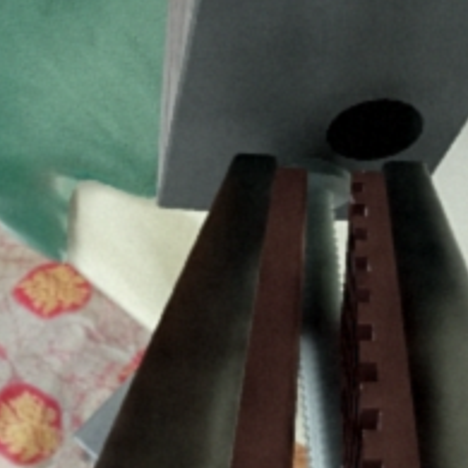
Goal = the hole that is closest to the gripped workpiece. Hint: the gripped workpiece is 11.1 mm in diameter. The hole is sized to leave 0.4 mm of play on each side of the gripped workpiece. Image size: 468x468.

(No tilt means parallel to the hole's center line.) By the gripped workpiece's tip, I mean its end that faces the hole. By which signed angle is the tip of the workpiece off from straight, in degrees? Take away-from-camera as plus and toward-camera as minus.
-7°
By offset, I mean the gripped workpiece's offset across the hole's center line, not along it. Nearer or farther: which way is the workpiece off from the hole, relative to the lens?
Farther
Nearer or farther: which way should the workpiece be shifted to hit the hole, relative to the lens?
Nearer
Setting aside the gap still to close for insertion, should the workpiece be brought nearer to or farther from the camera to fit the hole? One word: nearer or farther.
nearer
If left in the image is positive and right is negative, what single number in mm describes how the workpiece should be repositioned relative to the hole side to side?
-9 mm
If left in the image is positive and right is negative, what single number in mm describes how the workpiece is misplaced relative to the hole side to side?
+9 mm
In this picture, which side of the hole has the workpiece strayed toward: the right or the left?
It has strayed toward the left.
